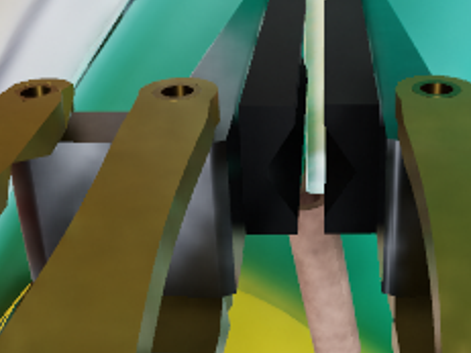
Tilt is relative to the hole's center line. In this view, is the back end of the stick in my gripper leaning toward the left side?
No
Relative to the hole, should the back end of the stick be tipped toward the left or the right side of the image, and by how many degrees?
Toward the left side, 9 degrees
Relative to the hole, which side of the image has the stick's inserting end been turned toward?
Left
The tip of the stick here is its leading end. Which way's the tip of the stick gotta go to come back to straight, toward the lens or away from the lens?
Away
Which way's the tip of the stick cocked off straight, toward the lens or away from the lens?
Toward
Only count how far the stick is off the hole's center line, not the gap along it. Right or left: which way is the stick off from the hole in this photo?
It's off to the right.
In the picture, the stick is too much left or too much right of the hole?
Too much right
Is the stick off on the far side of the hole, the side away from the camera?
Yes
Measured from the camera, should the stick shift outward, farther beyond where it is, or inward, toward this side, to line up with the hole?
Inward
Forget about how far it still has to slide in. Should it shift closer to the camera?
Yes
